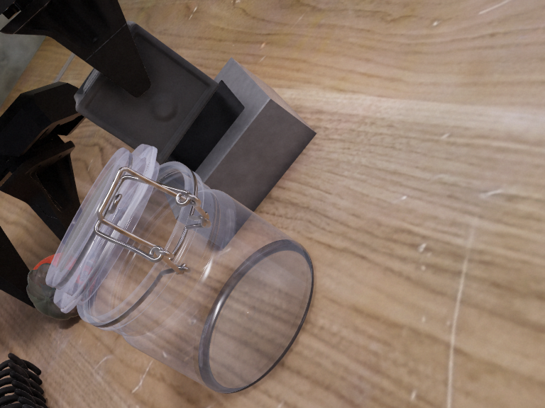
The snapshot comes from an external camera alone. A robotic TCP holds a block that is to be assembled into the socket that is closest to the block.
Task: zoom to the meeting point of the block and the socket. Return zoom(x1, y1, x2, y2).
zoom(90, 10, 280, 200)
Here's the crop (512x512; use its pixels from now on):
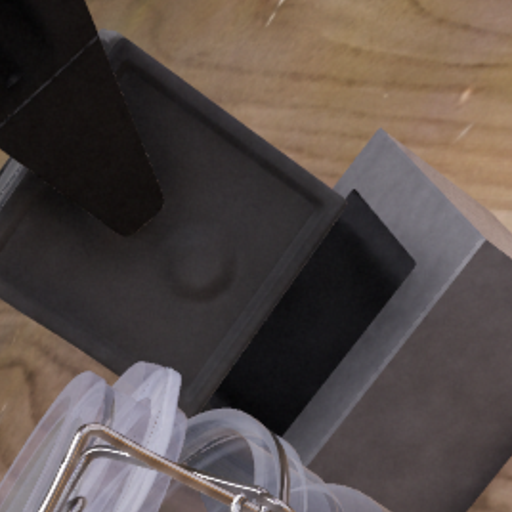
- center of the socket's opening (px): (303, 328)
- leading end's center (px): (251, 294)
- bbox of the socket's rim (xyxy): [200, 187, 417, 480]
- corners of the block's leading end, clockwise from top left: (306, 174), (351, 202), (191, 426), (163, 377)
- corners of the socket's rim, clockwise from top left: (353, 187), (417, 263), (247, 480), (200, 385)
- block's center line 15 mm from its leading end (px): (193, 253)
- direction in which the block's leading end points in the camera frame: [0.78, 0.54, 0.33]
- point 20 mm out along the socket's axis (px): (229, 276)
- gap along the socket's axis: 13 mm
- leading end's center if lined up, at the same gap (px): (253, 293)
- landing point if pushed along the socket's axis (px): (301, 329)
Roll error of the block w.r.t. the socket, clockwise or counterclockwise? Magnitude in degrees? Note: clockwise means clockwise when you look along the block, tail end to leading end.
6.1° counterclockwise
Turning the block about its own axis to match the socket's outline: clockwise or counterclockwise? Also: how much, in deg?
6.1° clockwise
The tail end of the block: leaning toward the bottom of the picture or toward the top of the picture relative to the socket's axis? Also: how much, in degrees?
0.2° up
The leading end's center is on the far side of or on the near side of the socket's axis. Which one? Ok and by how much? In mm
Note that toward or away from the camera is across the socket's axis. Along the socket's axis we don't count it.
1 mm to the far side
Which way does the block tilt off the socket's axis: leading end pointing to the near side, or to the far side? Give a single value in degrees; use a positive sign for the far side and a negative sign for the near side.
-8.3
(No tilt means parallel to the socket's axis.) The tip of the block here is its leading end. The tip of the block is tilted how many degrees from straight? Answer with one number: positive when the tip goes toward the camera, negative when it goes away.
+8.3°
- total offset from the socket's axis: 1 mm
